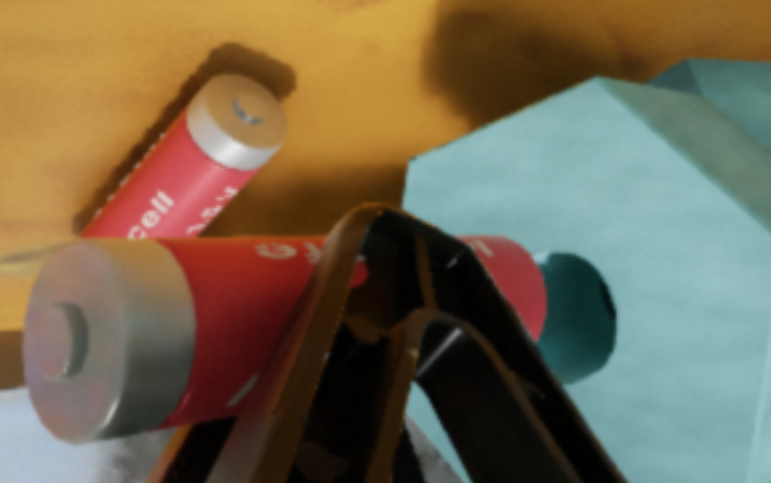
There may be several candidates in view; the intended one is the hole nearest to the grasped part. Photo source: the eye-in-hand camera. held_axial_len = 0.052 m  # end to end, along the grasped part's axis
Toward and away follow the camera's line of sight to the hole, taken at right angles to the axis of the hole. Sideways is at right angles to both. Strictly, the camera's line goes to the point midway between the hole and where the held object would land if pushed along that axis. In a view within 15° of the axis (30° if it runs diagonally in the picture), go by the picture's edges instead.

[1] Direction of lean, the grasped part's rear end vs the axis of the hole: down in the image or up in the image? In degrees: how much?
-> Up, 6°
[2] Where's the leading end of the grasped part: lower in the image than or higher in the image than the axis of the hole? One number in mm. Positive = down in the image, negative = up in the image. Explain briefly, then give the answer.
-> Leading end at (499, 298), hole at (557, 316)
Gap along the axis ≈ 12.0 mm
Pushed straight in, it lands at (548, 286)
Its miss has a component of 32.1 px up in the image
Scale that way ≈ 8.25 px/mm
Offset = 32.1 / 8.25 = 3.9 mm
=> -3.9
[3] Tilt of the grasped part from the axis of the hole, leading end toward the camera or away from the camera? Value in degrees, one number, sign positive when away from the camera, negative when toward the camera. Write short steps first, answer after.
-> Leading end at (499, 298)
50 mm back along its center line: (73, 339)
If it were straight, that would be at (124, 395)
The difference has a component of 47.8 px away from the camera
At about 9.55 px/mm, that's 47.8 / 9.55 = 5.0 mm
Its rear end leans asin(5.0 / 50) = 6° that way, so its leading end points toward the camera
=> -6
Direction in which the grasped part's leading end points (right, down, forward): [0.60, 0.12, 0.79]
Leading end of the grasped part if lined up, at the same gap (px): (509, 332)
